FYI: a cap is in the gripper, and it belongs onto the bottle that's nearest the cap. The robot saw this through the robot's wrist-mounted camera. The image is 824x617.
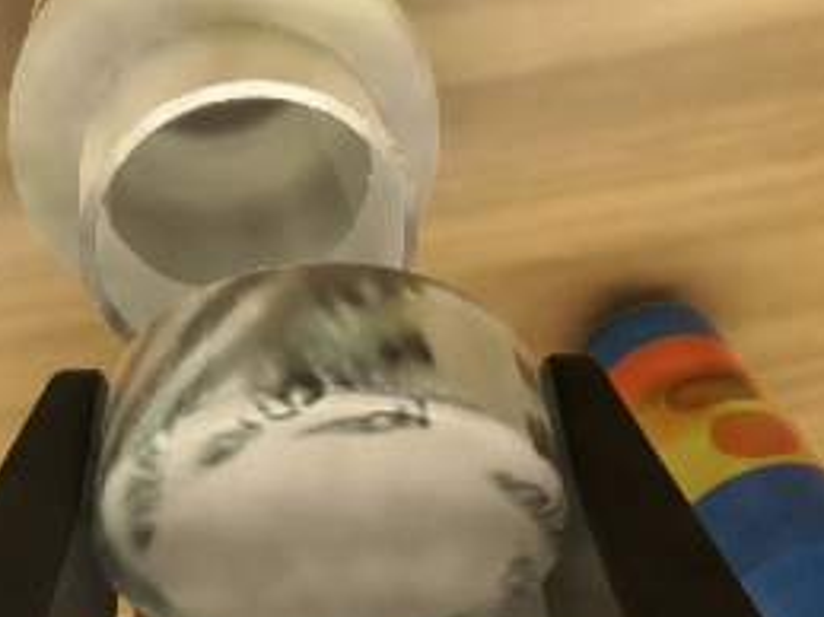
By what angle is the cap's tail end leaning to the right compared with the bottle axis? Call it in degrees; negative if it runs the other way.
-9

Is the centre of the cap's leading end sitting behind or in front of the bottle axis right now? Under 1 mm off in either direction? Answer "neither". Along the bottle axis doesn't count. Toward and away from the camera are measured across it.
behind

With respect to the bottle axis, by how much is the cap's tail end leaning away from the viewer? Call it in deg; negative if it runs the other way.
9

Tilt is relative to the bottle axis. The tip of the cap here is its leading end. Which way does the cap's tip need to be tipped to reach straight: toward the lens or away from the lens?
Away from the lens, by 9°.
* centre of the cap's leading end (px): (323, 407)
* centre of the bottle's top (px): (253, 247)
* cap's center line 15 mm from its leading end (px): (329, 544)
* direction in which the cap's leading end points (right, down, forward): [-0.04, -0.72, 0.69]
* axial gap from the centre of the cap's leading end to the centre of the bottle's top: 7.2 mm
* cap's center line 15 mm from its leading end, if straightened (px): (353, 520)
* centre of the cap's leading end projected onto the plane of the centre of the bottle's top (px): (311, 362)
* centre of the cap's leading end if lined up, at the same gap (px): (262, 288)
